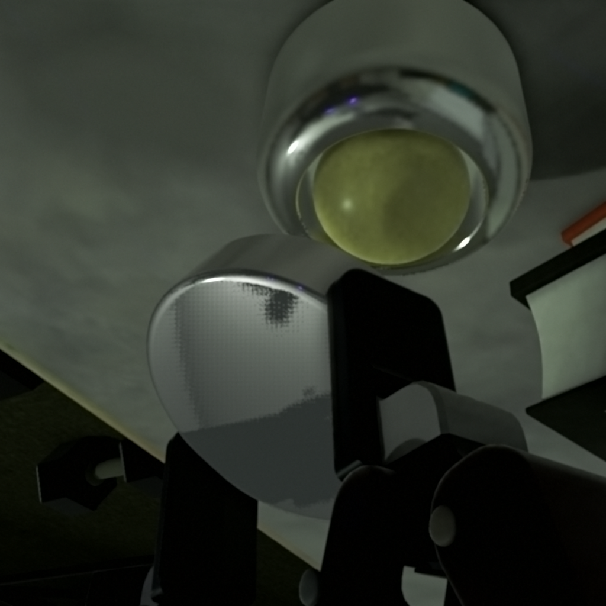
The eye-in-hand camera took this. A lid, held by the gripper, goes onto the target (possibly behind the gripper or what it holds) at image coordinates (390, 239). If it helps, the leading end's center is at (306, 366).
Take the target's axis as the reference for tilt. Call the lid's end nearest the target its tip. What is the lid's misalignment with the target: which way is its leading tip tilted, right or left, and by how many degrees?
Right, 21 degrees
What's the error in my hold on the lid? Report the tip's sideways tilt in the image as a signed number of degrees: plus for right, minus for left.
21°
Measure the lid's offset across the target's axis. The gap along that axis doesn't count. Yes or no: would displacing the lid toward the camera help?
No
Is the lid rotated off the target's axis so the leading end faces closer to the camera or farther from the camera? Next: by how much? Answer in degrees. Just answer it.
17° farther
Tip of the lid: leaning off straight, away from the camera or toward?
Away
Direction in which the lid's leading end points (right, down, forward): [0.44, -0.51, 0.74]
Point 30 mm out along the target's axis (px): (390, 335)
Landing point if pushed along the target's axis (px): (319, 229)
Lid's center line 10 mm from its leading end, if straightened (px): (303, 406)
